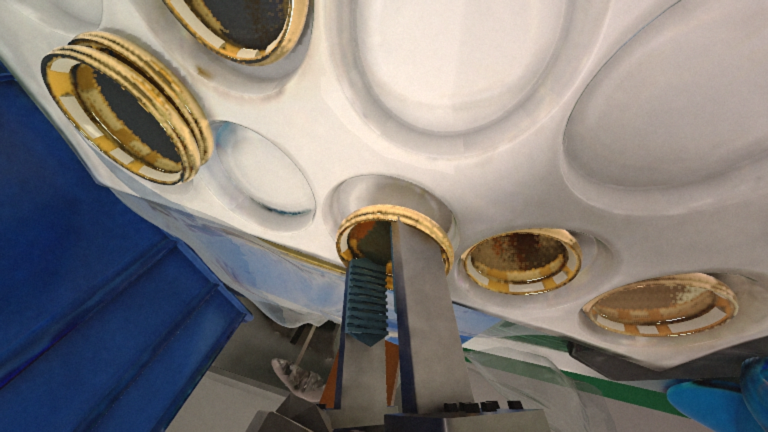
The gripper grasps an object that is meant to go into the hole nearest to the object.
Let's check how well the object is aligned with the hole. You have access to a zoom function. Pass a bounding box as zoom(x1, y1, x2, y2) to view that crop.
zoom(250, 60, 560, 370)
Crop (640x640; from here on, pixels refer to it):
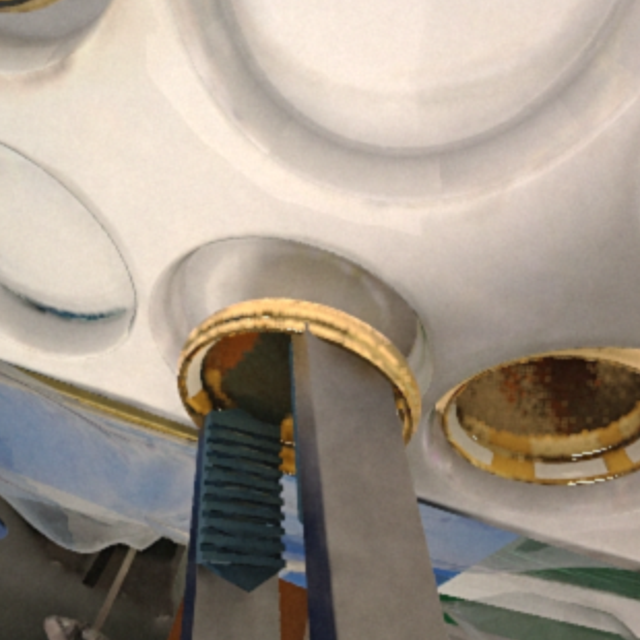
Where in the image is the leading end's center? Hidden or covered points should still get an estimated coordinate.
(297, 384)
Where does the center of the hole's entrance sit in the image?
(282, 355)
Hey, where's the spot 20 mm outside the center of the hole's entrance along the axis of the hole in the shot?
(265, 407)
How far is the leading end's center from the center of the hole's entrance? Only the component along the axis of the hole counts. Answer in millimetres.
9.8 mm
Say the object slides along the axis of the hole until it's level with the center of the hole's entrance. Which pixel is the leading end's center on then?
(305, 359)
